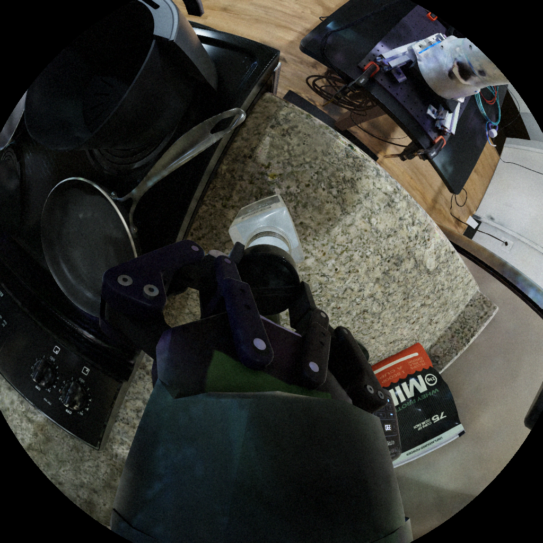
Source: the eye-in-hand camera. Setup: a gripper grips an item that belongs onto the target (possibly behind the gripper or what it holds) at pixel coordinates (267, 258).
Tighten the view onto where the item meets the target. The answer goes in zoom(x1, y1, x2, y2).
zoom(190, 180, 320, 310)
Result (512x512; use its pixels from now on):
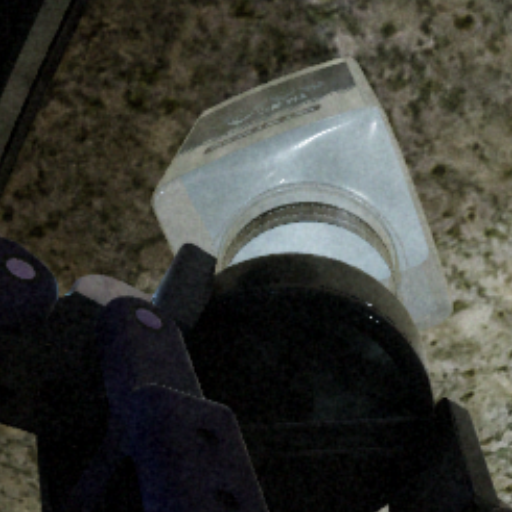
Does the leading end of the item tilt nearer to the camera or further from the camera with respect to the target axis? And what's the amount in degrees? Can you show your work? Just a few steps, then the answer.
If it were straight, the item would be seen about 29° from end-on
It's seen about 29° from end-on
Its tail end leans 29 - 29 = 0°
Final answer: 0°
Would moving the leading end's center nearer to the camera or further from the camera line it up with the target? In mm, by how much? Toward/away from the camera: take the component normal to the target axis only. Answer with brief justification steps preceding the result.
Leading end at (294, 375), target at (307, 307)
Gap along the axis ≈ 42.4 mm
Pushed straight on, it lands at (295, 294)
Its miss has a component of 12.4 px nearer to the camera
Scale that way ≈ 3.6 px/mm
Offset = 12.4 / 3.6 = 3.4 mm
Final answer: Further, 3.4 mm
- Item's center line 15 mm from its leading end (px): (290, 412)
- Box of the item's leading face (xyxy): [164, 252, 426, 482]
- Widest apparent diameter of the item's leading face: 263 px
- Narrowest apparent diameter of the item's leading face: 230 px
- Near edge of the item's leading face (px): (293, 250)
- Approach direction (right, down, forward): [-0.02, -0.47, 0.88]
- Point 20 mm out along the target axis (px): (308, 342)
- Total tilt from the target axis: 3°
